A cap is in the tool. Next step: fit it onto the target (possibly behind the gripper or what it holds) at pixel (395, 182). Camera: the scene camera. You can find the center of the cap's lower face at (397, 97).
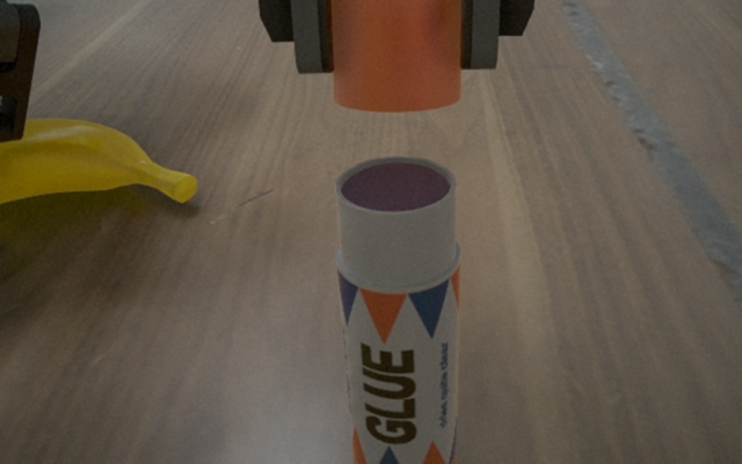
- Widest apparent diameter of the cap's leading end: 127 px
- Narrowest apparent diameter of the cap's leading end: 28 px
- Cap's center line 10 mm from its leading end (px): (396, 50)
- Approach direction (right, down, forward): [0.05, 0.85, 0.53]
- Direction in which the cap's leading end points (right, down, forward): [0.02, 0.92, 0.38]
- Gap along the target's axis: 12.0 mm
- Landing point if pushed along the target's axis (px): (398, 148)

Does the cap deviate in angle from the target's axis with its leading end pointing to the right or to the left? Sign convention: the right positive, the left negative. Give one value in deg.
-1

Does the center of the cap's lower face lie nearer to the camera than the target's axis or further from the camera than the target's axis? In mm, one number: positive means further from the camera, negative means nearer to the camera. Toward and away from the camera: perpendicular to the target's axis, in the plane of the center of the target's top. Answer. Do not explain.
+15.8

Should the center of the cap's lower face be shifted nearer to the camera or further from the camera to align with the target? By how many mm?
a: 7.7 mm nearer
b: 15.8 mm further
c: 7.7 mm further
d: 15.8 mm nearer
d

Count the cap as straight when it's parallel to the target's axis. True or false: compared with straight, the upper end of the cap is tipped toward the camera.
False

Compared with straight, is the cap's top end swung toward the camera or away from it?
The top end is swung away from the camera.
